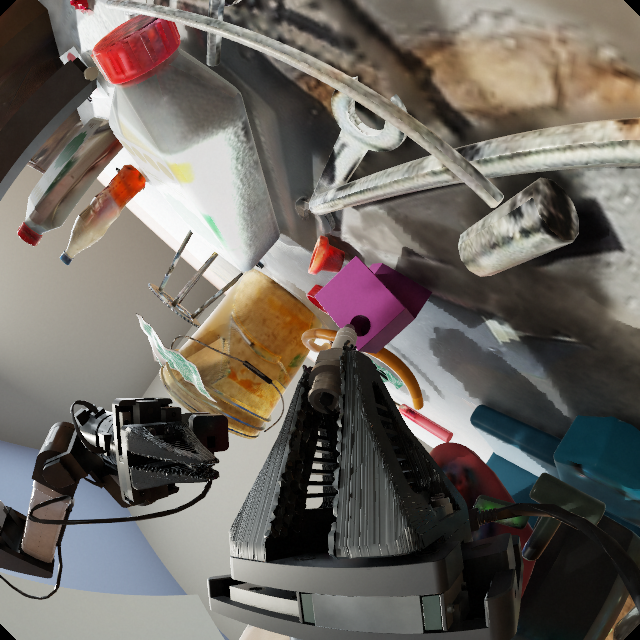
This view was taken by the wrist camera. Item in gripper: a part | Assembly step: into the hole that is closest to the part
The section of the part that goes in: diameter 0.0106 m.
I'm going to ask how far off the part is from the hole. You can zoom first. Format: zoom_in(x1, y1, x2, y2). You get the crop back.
zoom_in(310, 270, 430, 390)
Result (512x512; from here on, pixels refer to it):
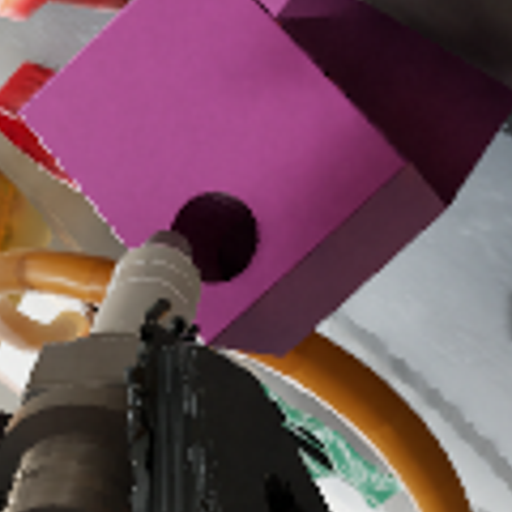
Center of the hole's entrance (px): (213, 237)
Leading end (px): (168, 249)
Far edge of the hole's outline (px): (172, 222)
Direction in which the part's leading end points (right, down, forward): [0.23, -0.45, 0.86]
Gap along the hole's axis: 10.7 mm
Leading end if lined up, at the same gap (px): (187, 226)
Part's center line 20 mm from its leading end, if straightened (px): (108, 228)
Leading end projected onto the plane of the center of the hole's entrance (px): (195, 258)
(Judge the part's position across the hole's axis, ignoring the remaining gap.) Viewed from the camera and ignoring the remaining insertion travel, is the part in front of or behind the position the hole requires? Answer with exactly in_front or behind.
behind
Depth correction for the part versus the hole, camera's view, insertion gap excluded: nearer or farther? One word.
nearer
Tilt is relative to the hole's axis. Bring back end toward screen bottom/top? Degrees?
Toward screen top, 29°
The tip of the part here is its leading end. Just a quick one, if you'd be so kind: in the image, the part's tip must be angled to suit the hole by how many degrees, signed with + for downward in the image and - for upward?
+29°
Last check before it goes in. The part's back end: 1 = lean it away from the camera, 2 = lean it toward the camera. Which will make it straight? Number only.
1
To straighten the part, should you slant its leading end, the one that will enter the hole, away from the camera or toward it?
toward
